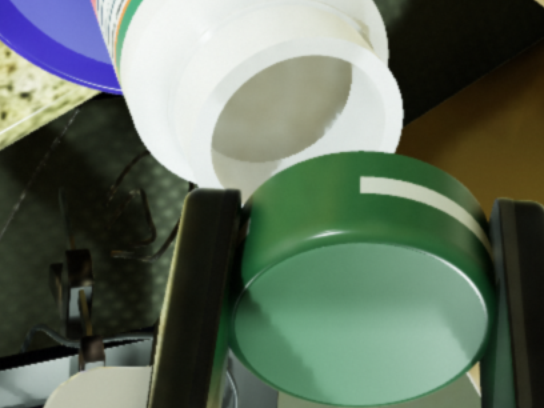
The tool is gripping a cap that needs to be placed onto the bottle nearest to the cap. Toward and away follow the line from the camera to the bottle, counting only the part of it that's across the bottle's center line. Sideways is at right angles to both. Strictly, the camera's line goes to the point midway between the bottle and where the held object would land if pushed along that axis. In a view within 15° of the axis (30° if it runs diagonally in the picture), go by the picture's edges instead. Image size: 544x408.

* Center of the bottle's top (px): (301, 136)
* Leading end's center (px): (362, 246)
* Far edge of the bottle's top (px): (345, 209)
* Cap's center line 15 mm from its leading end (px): (361, 328)
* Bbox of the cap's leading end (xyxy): [233, 150, 490, 329]
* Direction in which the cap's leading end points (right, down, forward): [-0.05, -0.57, 0.82]
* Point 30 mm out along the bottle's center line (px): (364, 239)
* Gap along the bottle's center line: 28 mm
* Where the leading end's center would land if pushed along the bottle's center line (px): (304, 150)
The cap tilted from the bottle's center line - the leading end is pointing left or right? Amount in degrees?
Right, 23°
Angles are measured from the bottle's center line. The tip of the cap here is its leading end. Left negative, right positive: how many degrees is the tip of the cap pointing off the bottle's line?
23°
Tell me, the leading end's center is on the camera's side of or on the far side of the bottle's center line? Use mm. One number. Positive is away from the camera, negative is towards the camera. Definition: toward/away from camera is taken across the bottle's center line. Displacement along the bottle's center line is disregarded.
3
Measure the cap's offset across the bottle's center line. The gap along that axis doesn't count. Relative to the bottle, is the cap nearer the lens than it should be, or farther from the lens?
Farther
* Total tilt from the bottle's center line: 23°
